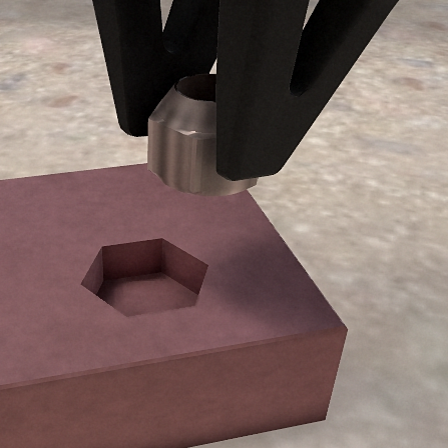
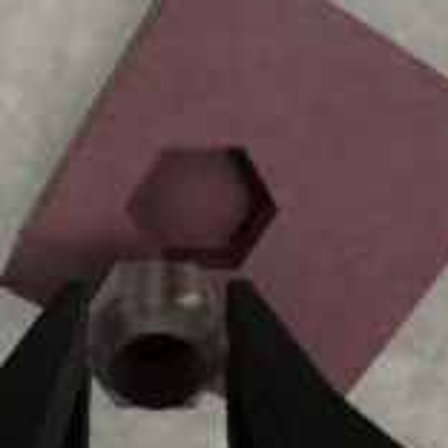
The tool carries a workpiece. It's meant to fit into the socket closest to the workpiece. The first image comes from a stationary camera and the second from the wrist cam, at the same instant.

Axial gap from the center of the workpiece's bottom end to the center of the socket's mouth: 24 mm
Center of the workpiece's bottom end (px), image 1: (206, 170)
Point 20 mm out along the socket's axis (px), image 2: (208, 258)
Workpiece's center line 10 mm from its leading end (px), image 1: (210, 118)
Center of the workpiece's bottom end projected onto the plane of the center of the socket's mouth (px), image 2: (156, 249)
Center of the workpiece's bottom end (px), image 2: (156, 314)
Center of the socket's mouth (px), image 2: (201, 209)
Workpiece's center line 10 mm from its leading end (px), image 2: (156, 350)
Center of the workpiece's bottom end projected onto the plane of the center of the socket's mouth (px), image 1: (199, 275)
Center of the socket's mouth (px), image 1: (145, 274)
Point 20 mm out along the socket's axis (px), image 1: (146, 188)
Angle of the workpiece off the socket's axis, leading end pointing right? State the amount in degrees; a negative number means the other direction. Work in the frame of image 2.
0
